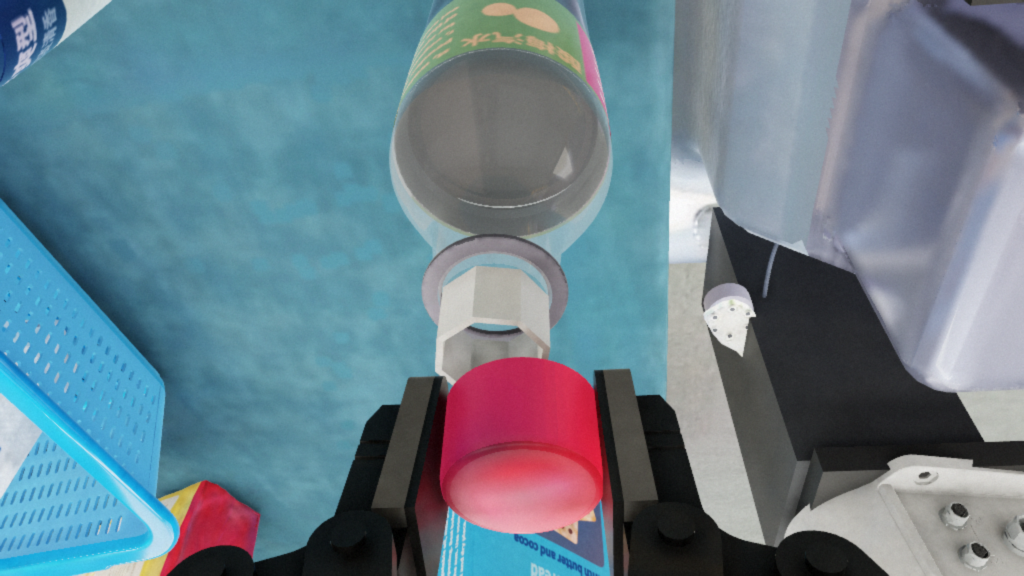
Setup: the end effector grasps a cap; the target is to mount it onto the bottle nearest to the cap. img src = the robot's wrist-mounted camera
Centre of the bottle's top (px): (491, 359)
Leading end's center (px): (521, 409)
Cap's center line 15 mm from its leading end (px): (522, 473)
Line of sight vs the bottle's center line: 46°
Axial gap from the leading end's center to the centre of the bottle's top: 10 mm
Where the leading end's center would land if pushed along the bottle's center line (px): (522, 372)
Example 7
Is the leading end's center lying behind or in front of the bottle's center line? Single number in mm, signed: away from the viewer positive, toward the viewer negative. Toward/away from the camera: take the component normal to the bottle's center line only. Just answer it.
4
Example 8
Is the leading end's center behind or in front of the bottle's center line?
Behind
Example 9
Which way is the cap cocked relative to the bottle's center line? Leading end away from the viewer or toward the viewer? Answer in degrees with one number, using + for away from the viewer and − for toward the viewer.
-1
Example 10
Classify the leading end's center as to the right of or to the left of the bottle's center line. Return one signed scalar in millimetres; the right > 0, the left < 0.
6
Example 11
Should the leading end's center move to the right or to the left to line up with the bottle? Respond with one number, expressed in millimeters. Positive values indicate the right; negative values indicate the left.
-6
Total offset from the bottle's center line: 7 mm
